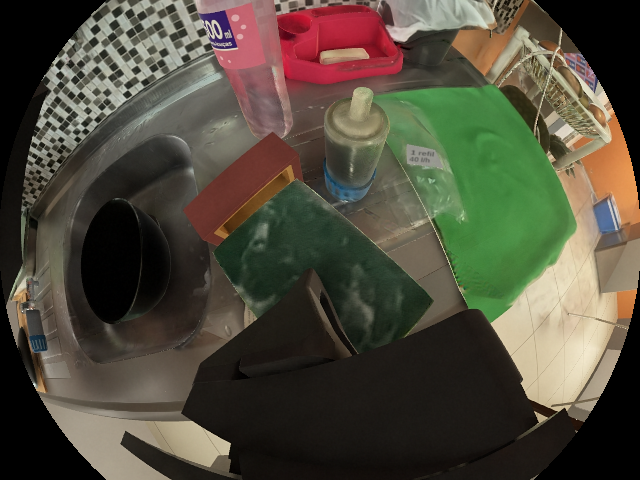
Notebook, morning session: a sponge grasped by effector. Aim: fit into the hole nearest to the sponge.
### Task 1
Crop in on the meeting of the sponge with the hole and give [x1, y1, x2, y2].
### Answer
[70, 30, 440, 400]
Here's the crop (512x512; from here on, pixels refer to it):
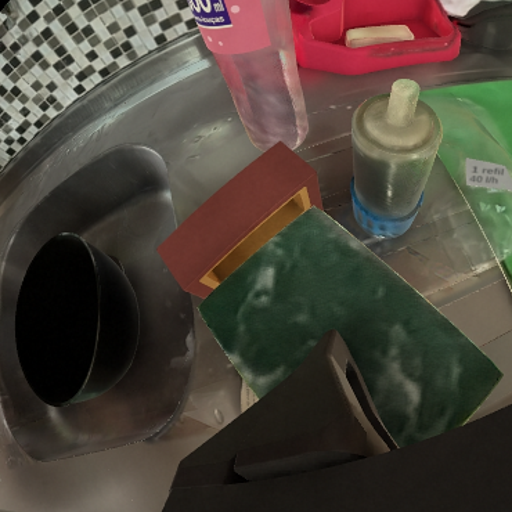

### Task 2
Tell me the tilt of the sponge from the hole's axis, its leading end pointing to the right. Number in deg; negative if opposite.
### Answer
0

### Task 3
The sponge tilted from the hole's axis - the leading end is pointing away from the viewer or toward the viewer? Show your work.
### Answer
If it were straight, the sponge would be seen about 67° from end-on
It's seen about 54° from end-on
Its tail end leans 67 - 54 = 13° toward the viewer, so its leading end points away from the viewer
=> away

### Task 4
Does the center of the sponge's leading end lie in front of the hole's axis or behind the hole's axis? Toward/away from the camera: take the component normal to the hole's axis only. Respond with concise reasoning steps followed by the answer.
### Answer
Leading end at (262, 264), hole at (258, 240)
Gap along the axis ≈ 29.1 mm
Pushed straight in, it lands at (229, 226)
Its miss has a component of 29.0 px toward the viewer
Scale that way ≈ 0.83 px/mm
Offset = 29.0 / 0.83 = 34.9 mm
=> in front

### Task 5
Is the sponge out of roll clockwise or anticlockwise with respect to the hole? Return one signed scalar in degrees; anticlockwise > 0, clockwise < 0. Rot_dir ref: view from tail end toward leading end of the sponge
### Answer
-2

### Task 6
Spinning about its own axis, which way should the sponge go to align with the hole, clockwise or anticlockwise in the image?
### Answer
It should go anticlockwise.

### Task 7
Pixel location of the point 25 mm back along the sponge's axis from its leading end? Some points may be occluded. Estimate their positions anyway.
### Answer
(291, 297)

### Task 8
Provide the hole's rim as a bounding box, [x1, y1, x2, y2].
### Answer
[205, 192, 305, 285]

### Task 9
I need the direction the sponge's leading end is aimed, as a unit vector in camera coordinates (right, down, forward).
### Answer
[-0.67, -0.65, 0.36]

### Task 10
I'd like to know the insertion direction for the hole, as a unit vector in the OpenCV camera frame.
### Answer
[-0.69, -0.71, 0.15]

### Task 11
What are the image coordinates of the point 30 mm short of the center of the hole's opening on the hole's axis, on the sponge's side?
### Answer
(288, 273)

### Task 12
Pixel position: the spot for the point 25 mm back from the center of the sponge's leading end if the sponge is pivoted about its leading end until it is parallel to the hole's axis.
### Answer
(294, 300)
